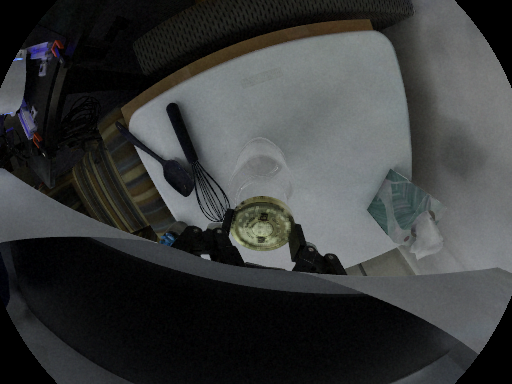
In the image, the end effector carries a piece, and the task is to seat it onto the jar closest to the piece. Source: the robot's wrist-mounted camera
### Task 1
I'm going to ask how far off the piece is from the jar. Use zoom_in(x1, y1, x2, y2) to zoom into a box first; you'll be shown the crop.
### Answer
zoom_in(210, 160, 320, 270)
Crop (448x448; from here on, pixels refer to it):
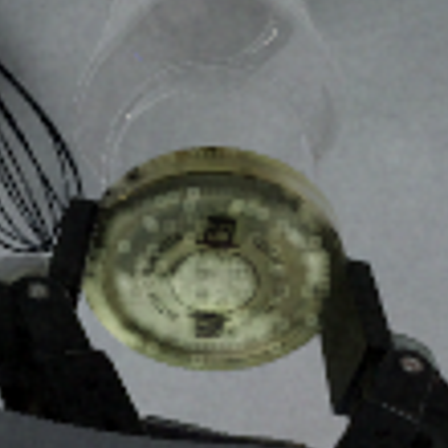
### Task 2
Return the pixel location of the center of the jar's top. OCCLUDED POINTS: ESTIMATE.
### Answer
(212, 183)
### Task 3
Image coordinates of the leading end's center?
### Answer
(213, 255)
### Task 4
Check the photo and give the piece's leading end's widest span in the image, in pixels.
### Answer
257
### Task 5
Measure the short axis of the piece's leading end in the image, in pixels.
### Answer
199
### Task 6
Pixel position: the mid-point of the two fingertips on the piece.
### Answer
(213, 247)
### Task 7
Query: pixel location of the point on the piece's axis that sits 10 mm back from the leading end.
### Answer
(213, 281)
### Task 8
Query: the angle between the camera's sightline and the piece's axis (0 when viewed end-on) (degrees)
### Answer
40
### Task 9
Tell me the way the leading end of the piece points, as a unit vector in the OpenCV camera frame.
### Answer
[0.04, -0.51, 0.86]
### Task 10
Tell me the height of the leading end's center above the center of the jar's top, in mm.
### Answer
21.6
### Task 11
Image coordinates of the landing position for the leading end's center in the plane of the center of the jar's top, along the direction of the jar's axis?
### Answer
(212, 209)
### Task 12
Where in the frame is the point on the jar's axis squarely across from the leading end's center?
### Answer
(213, 227)
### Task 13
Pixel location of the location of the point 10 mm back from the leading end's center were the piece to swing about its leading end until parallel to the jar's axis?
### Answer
(214, 279)
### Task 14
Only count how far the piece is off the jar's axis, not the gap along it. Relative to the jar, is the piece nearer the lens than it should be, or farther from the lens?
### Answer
Farther
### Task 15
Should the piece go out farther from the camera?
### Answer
No
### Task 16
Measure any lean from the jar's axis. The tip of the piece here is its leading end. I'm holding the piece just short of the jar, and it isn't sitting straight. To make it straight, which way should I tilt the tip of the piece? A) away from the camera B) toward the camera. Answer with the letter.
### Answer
A
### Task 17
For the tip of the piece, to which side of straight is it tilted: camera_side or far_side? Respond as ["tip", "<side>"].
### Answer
["tip", "camera_side"]
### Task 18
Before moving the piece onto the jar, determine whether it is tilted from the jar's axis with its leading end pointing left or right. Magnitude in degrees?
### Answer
2° right
